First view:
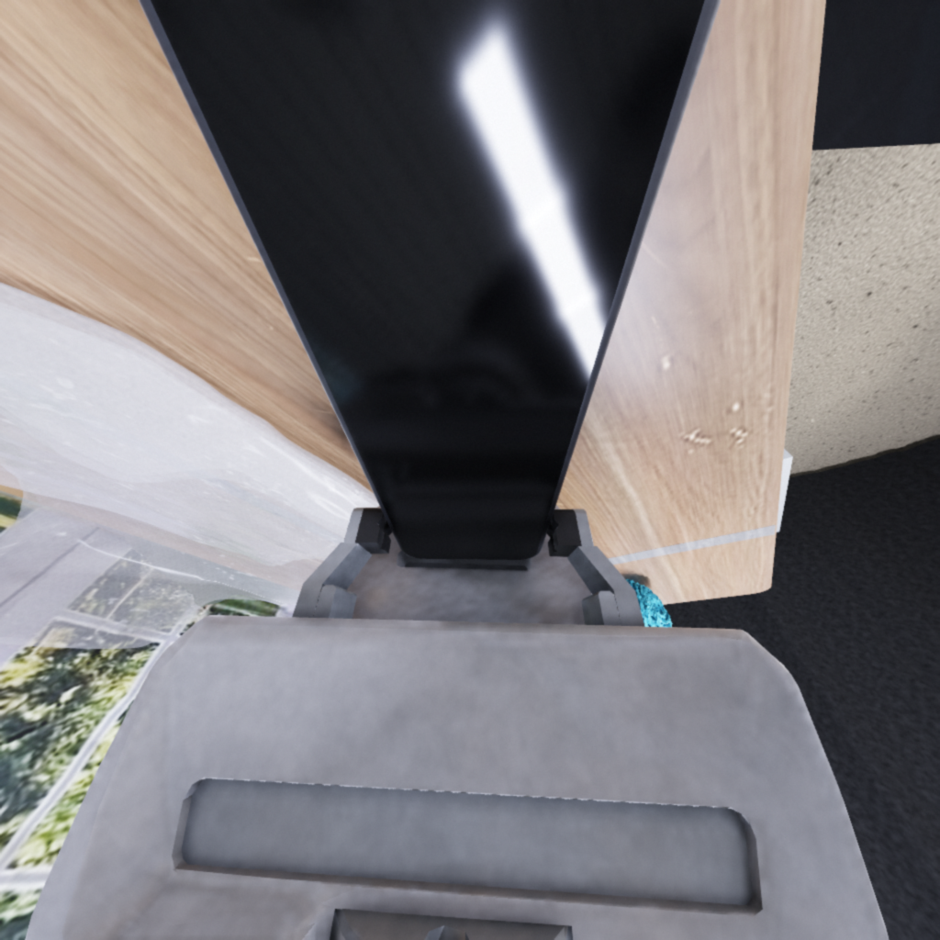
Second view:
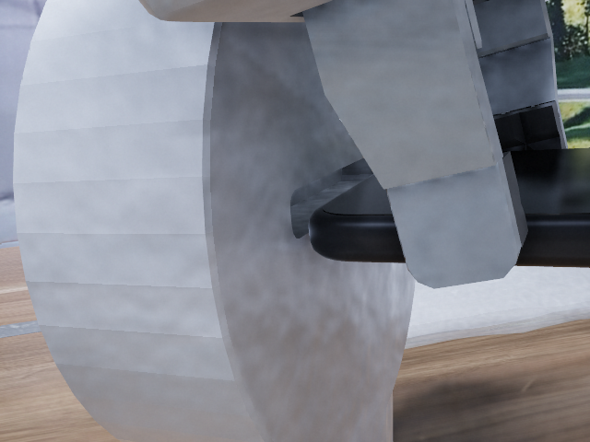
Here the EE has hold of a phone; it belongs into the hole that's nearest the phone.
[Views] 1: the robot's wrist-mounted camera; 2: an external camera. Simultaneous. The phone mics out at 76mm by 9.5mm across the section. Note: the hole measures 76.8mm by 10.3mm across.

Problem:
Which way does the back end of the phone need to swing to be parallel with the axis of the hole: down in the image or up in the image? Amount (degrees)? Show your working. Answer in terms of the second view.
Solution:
Leading end at (354, 199)
50 mm back along its center line: (573, 196)
If it were straight, that would be at (573, 195)
The difference has a component of 1.0 px down in the image
At about 4.63 px/mm, that's 1.0 / 4.63 = 0.2 mm
Its back end leans asin(0.2 / 50) = 0° that way
Answer: 0°
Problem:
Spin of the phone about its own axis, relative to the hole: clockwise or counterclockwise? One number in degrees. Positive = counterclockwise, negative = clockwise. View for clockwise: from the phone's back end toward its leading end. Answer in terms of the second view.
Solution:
2
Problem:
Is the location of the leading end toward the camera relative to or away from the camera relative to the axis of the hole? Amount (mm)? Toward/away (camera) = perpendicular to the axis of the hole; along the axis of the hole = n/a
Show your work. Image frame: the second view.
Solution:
The second view: leading end at (354, 199), hole at (352, 184)
The first view: leading end at (470, 553), hole at (462, 560)
Let g be the gap along the axis, d the offset away from the second view's camera, and s the offset downward in the second view
s ≈ 3.8 mm
In the second view it looks 0.5 mm out along the axis: 0.94 g + 0.33 d = 0.5
In the first view it looks 5.2 mm across the axis (right is positive): -0.91 d + 0.41 s = 5.2
Solving: g = 1.9 mm, d = -4.0 mm
Answer: 4.0 mm toward
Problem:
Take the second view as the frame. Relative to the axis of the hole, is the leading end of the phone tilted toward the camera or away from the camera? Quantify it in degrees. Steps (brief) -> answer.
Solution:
If it were straight, the phone would be seen about 71° from end-on
It's seen about 70° from end-on
Its back end leans 71 - 70 = 1° toward the camera, so its leading end points away from the camera
Answer: 1° away
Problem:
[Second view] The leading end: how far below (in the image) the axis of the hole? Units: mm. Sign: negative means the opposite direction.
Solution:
3.8
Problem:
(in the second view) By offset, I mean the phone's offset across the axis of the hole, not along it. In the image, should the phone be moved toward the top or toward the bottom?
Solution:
Top
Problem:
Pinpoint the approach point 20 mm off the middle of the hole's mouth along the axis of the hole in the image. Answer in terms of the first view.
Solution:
(459, 543)
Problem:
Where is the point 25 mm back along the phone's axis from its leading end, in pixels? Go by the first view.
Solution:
(469, 531)
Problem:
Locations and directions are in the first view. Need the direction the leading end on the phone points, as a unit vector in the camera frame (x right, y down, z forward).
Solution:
[0.04, 0.68, 0.74]
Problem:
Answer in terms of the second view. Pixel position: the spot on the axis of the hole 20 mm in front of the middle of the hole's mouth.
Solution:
(431, 181)
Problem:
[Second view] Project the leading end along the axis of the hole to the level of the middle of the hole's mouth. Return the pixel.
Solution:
(347, 199)
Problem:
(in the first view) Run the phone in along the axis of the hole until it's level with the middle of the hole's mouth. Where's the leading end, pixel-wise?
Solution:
(471, 555)
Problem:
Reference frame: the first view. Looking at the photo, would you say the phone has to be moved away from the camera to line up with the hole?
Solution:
No
